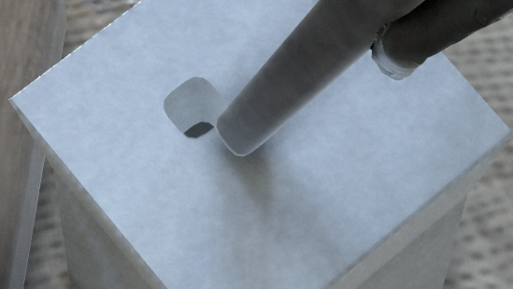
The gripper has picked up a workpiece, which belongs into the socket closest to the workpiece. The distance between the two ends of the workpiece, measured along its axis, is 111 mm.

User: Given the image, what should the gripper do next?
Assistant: Swing the workpiece's rear end 11° left and 5° to the far side, pivoting on its leading end. Move the workpiece 6.5 mm left and 5.2 mm to the far side. Then slide it straight in.
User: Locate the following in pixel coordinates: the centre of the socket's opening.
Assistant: (195, 107)
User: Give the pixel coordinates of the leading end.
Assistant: (241, 130)
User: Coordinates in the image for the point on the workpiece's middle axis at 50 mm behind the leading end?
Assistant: (328, 43)
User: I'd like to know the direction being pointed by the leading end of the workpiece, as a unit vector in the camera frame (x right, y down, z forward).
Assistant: [-0.27, 0.13, 0.95]
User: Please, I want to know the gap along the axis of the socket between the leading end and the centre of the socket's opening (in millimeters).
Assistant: 3.3 mm
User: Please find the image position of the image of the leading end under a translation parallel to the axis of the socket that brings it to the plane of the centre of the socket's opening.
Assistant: (241, 136)
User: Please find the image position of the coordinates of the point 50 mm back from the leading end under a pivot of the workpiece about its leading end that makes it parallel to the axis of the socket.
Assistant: (237, 9)
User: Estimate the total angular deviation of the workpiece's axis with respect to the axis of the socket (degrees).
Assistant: 12°
